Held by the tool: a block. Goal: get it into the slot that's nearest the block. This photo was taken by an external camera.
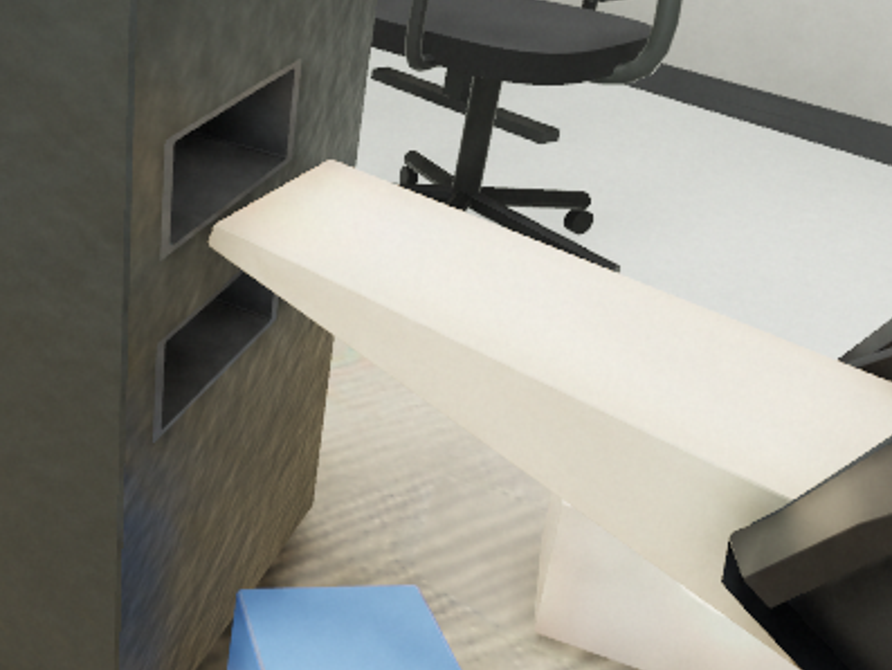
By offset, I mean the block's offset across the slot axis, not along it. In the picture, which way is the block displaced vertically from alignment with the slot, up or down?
Down

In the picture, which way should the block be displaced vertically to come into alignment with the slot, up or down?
Up

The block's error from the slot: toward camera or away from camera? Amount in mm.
Away from camera, 3 mm.

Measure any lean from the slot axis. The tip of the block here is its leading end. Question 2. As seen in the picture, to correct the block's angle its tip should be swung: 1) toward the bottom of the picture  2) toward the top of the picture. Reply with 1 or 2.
1

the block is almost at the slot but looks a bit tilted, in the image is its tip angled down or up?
its tip is angled up.

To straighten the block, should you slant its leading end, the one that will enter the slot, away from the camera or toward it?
toward

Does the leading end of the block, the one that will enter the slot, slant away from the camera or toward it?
away

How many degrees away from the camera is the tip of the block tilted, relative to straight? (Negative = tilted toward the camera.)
3°
